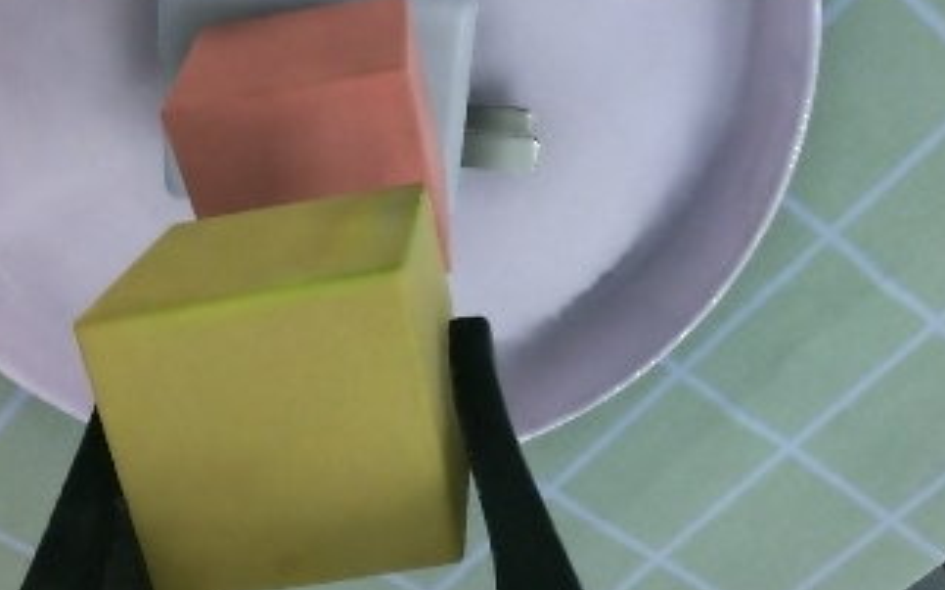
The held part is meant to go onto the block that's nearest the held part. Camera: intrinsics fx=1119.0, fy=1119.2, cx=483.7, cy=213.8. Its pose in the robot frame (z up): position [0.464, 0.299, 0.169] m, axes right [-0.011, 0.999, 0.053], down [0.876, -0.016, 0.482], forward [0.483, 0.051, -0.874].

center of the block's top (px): [312, 198]
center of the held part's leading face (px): [326, 322]
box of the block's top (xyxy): [156, 65, 454, 317]
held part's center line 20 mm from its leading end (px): [299, 386]
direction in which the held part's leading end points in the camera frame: [0.02, -0.28, 0.96]
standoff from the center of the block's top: 22 mm
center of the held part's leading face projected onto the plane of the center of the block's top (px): [336, 240]

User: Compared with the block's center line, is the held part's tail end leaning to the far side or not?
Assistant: no

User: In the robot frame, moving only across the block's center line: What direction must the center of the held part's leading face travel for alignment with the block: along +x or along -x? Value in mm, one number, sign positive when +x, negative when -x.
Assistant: -7

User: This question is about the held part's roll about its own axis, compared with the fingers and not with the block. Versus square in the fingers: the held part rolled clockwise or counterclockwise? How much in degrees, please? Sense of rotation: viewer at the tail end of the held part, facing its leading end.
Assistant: 2.9° counterclockwise

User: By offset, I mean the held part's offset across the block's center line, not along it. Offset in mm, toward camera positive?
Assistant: -7 mm

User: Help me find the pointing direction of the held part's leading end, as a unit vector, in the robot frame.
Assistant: [0.22, 0.07, -0.97]

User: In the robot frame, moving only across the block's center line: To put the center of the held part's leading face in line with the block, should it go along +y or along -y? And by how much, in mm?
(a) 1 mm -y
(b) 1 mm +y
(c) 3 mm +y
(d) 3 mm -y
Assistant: d

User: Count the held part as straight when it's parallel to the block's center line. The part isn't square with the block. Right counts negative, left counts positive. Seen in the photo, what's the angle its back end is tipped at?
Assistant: 6.3°

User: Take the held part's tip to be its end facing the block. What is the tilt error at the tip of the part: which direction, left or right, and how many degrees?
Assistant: Right, 6.3°

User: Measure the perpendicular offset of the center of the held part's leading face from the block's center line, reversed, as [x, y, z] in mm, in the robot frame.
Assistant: [-7.2, -3.1, 0.0]

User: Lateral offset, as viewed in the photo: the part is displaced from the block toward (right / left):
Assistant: Right

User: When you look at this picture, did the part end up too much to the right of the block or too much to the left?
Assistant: right
